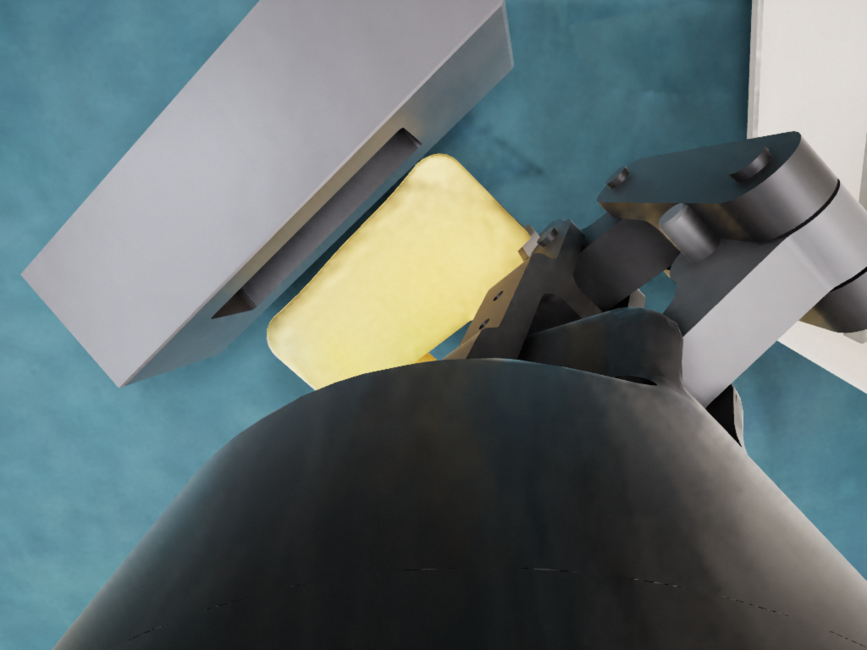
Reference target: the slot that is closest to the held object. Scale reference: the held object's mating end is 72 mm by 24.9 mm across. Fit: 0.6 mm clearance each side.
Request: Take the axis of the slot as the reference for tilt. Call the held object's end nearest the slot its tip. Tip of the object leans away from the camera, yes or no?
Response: No

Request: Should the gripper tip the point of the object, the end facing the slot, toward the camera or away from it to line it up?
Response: Away from it

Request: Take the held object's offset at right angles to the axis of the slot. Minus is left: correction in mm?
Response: -4.3 mm

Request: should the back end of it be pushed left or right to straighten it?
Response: left
